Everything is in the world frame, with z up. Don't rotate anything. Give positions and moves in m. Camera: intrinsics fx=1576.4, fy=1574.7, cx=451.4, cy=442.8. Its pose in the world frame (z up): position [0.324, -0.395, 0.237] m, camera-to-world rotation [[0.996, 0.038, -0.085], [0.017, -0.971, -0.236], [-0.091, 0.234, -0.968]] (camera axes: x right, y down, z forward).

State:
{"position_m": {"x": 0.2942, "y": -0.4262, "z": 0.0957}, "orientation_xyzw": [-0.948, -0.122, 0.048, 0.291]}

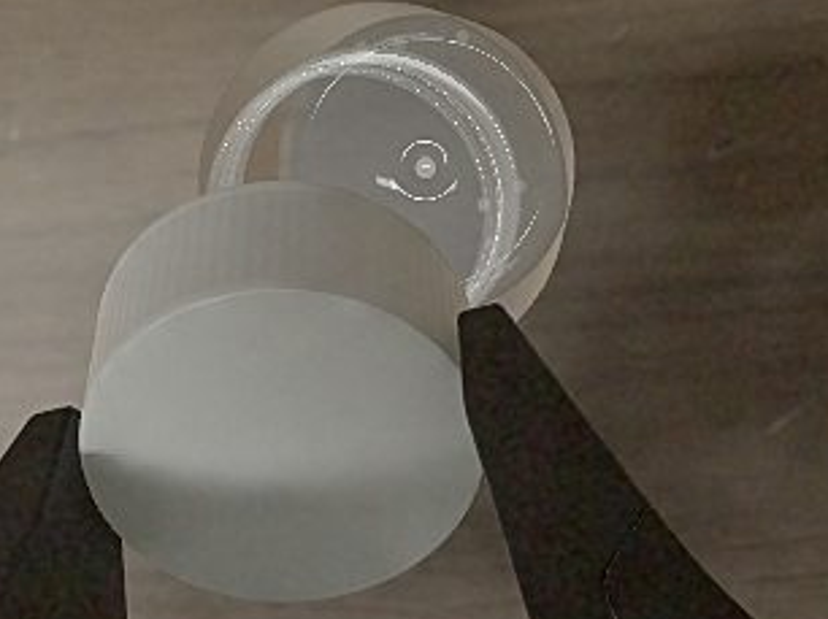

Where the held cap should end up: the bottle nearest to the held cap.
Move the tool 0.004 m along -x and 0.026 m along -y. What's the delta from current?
{"x": -0.0040, "y": -0.0260, "z": 0.0000}
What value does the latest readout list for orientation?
[-0.948, -0.122, 0.048, 0.291]
